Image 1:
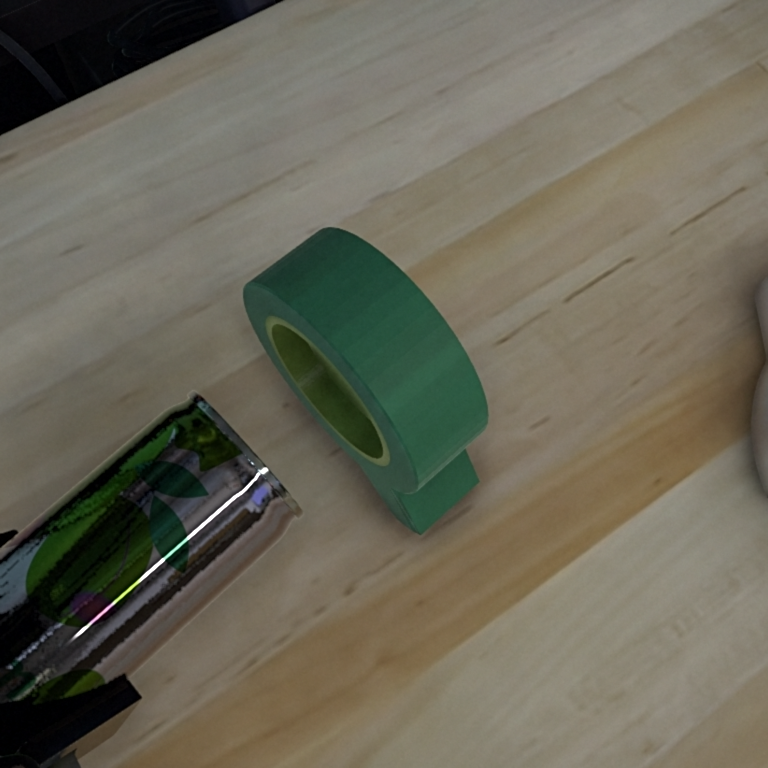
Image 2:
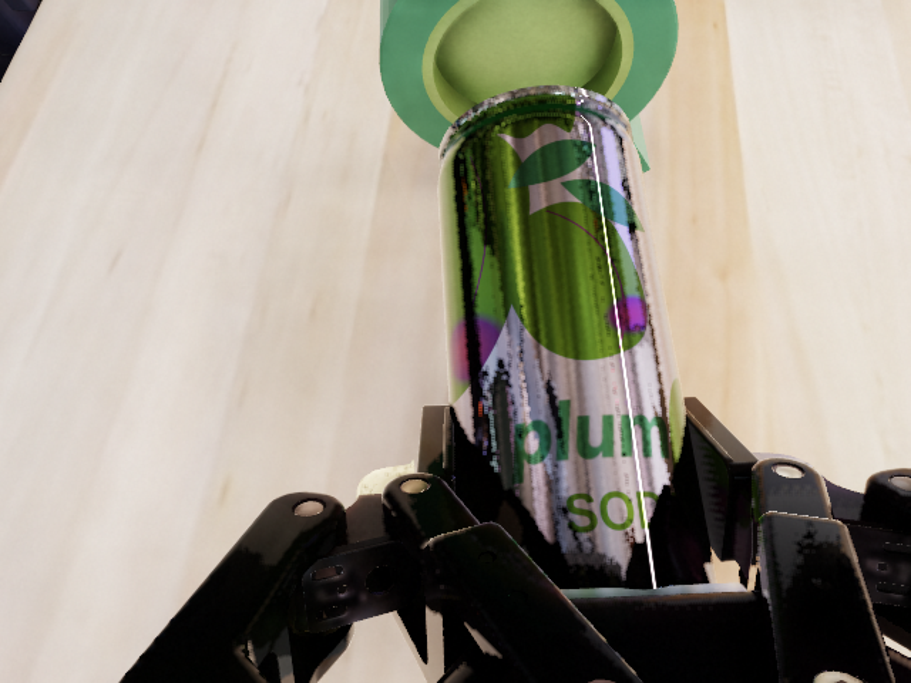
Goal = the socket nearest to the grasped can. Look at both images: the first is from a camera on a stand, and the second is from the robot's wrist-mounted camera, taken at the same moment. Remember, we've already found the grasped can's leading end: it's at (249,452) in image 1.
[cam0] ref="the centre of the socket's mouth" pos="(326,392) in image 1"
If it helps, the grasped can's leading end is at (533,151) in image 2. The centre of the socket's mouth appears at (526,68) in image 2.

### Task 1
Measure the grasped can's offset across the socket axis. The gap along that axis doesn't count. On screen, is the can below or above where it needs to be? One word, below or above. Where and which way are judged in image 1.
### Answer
above

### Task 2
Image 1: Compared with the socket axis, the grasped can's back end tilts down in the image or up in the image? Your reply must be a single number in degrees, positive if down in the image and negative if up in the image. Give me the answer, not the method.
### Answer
+2

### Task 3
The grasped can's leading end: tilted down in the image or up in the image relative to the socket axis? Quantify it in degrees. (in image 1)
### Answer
up, 2°

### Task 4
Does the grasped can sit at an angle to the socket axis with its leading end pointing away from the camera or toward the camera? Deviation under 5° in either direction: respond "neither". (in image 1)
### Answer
neither

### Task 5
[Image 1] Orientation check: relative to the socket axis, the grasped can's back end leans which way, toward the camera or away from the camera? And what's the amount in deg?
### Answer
away, 4°

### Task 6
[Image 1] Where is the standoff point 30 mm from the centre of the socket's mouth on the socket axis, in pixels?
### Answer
(252,452)

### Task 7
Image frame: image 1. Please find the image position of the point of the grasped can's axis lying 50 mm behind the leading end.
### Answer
(121,564)

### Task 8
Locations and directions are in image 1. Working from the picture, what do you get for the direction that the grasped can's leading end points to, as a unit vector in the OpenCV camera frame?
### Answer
[0.73, -0.65, 0.21]

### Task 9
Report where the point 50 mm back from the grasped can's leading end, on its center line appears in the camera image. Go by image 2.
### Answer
(554,322)

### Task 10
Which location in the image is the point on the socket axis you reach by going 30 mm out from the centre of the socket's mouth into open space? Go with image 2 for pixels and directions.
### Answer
(536,149)

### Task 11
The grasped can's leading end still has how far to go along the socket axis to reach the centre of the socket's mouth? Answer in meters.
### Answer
0.0308 m

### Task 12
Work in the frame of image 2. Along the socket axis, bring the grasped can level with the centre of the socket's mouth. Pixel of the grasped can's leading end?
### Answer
(524,68)

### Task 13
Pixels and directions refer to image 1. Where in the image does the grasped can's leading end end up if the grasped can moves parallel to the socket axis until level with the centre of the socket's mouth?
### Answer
(324,391)
